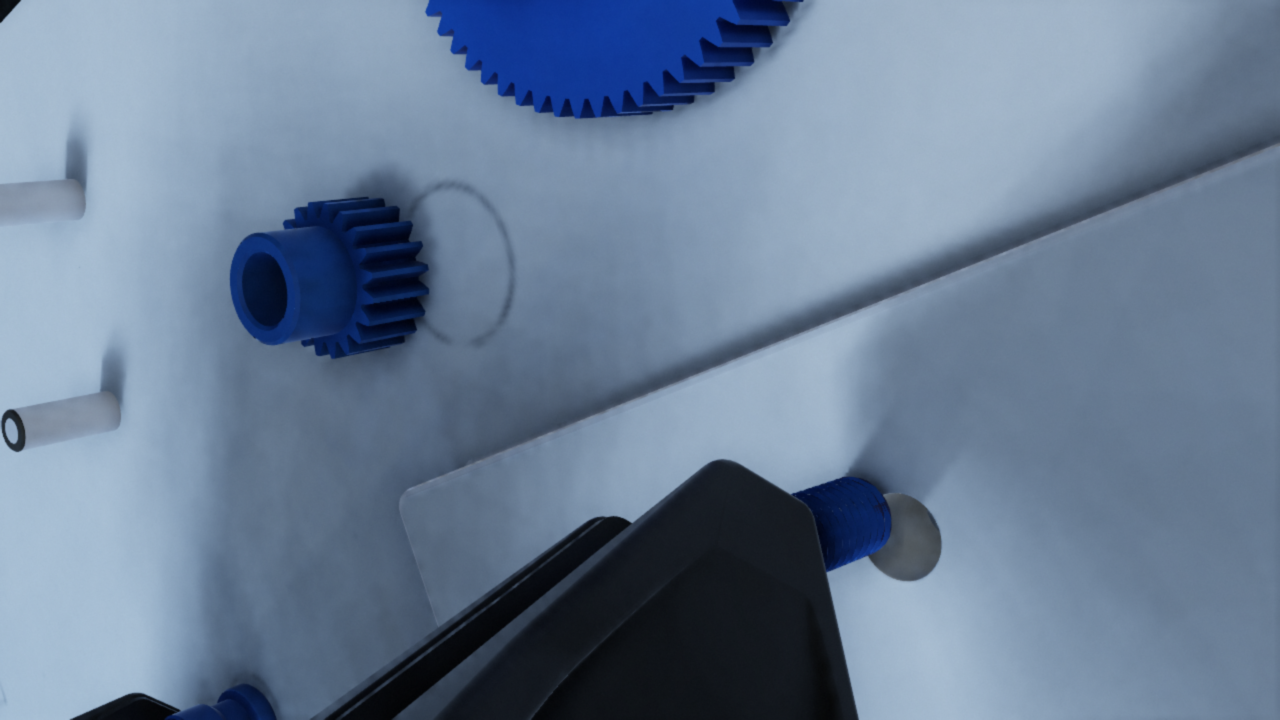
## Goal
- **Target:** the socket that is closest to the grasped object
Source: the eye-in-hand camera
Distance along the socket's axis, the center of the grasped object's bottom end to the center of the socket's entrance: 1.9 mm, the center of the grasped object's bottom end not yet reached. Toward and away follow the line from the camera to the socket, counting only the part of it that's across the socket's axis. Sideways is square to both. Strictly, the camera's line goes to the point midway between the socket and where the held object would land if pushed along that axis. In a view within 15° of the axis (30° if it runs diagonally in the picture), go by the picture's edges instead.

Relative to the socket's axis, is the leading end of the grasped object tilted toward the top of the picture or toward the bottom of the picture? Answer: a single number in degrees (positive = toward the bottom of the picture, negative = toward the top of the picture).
3

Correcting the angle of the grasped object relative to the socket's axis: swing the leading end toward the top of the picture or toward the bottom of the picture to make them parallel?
up

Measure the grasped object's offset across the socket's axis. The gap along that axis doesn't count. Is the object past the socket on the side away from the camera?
Yes

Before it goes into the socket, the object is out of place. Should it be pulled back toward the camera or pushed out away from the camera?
Pulled back

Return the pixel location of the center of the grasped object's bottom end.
x=857, y=515

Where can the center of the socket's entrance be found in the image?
x=899, y=537

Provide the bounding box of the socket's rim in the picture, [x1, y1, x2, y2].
[861, 494, 939, 580]

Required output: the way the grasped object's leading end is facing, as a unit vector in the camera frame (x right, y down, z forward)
[0.65, -0.11, 0.75]

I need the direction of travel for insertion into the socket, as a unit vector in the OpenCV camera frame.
[0.63, -0.16, 0.76]

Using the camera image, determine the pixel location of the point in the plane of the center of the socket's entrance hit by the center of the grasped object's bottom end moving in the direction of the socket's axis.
x=866, y=511
